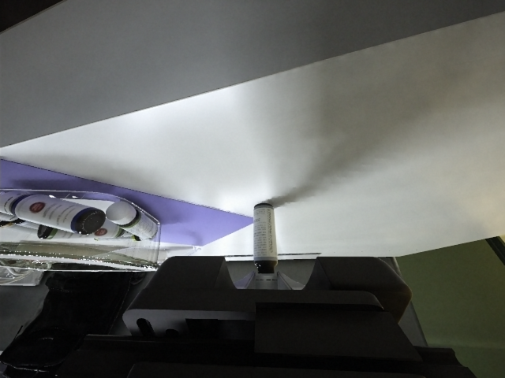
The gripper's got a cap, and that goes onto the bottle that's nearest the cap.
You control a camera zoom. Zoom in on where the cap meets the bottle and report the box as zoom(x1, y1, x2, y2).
zoom(220, 230, 320, 330)
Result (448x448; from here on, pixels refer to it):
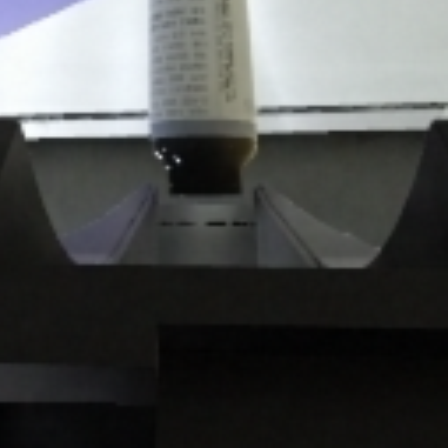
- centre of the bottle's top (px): x=205, y=195
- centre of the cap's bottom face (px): x=205, y=205
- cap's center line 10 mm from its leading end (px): x=207, y=261
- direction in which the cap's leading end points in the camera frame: [0.01, -0.86, 0.51]
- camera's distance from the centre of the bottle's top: 16.9 cm
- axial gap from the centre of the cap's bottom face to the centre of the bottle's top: 1.9 mm
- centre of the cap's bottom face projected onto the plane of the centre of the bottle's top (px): x=205, y=195
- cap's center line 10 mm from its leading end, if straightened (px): x=207, y=261
